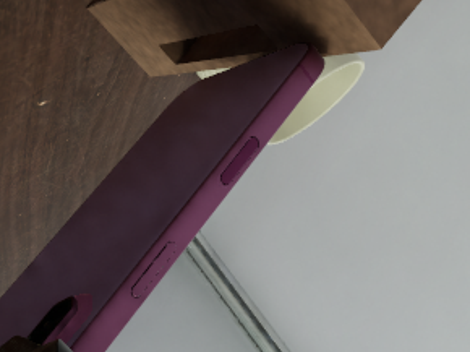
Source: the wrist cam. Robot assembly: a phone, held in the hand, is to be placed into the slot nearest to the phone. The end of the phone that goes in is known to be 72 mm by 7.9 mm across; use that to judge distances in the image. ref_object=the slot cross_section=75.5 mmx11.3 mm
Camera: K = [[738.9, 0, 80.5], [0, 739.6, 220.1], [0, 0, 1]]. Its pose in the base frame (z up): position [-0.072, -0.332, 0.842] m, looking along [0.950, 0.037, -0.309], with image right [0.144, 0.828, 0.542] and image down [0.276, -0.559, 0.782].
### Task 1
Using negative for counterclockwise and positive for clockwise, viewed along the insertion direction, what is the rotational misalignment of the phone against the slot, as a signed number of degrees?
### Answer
-2°

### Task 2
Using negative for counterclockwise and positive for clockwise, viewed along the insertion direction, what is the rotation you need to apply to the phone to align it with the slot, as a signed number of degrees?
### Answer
+2°

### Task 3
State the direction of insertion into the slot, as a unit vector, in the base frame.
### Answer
[0.00, 0.96, -0.27]

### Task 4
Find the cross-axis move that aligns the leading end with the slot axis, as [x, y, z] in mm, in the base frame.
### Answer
[17.5, -6.1, -21.5]

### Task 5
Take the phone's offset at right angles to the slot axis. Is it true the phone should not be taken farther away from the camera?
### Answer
No

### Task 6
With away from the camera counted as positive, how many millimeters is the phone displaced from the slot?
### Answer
-23.0 mm

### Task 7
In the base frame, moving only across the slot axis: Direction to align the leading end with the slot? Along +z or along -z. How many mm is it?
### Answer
-z, 21.5 mm

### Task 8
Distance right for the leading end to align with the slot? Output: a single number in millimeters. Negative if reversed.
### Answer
-16.6

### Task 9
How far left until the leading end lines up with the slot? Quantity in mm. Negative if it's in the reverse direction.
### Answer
16.6

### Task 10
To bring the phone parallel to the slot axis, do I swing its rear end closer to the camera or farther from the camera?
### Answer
farther

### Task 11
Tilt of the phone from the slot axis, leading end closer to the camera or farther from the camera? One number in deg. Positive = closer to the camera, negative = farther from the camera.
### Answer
-14

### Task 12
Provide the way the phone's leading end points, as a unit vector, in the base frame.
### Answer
[0.23, 0.91, -0.33]

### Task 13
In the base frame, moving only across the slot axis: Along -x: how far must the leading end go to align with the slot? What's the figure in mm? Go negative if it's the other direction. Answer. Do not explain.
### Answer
-17.5

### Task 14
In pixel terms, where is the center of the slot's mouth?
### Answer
[211, 47]

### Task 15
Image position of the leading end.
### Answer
[253, 69]

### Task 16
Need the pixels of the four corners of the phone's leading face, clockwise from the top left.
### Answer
[196, 80], [309, 36], [323, 56], [208, 95]

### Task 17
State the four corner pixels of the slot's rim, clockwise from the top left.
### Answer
[157, 45], [257, 24], [279, 49], [175, 64]

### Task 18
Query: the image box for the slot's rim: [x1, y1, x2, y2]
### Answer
[157, 24, 279, 64]

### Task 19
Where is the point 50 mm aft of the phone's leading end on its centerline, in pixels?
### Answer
[170, 170]

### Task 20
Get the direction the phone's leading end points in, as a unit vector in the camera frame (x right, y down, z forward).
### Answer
[0.61, -0.71, 0.36]

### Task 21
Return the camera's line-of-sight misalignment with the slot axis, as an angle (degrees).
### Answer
67°

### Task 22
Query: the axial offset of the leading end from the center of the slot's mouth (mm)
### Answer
6.1 mm

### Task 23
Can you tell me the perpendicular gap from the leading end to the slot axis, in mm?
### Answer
28.4 mm
